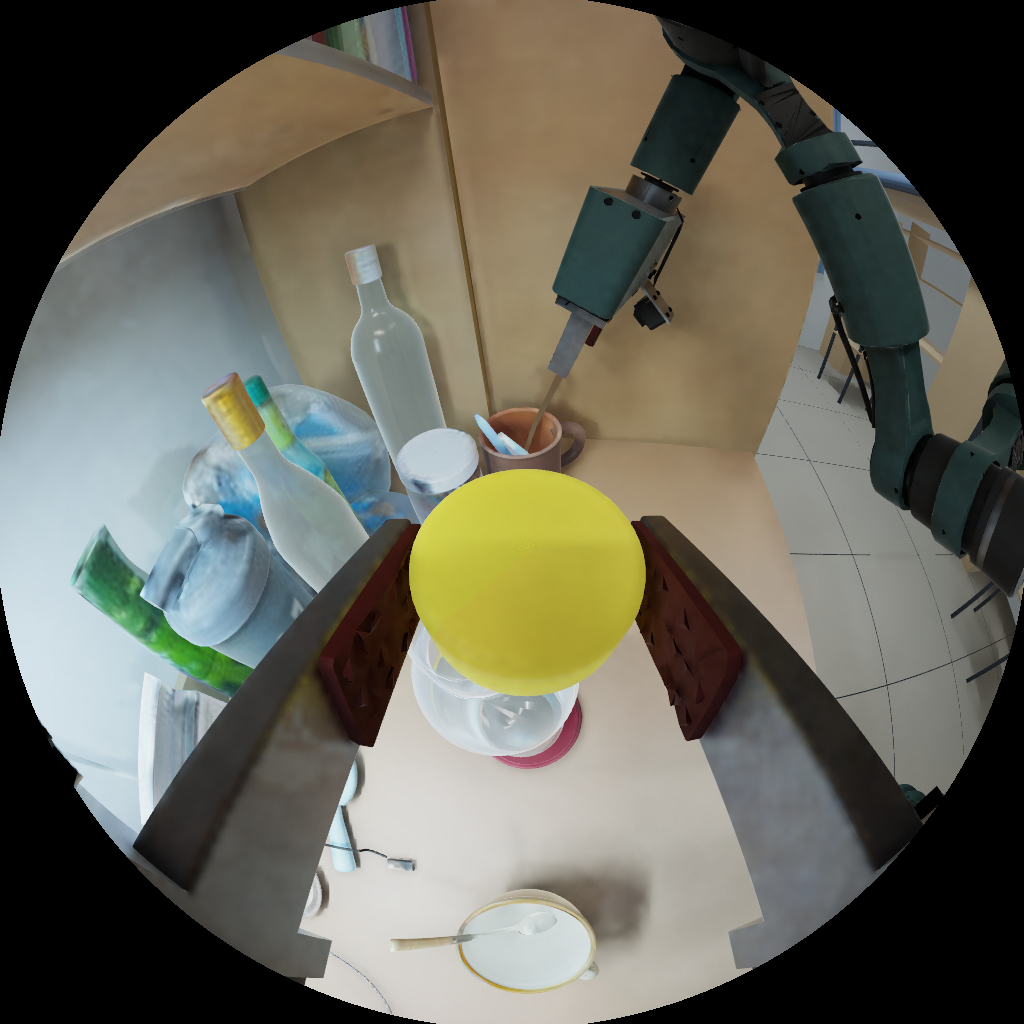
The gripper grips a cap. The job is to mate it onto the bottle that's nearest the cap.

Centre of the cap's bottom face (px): (526, 596)
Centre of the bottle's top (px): (465, 622)
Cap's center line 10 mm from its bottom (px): (527, 572)
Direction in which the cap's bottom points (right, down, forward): [0.01, 0.62, 0.79]
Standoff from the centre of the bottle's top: 26.9 mm
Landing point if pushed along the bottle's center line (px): (532, 639)
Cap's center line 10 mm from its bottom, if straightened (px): (522, 571)

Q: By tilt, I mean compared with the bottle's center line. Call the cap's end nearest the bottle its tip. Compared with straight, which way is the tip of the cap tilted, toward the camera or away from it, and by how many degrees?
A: Away from the camera, 3°

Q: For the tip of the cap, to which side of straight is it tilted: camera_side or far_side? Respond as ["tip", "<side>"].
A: ["tip", "far_side"]

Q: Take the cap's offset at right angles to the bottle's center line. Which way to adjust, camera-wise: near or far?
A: Far.

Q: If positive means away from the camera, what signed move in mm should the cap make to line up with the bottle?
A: +11.5 mm
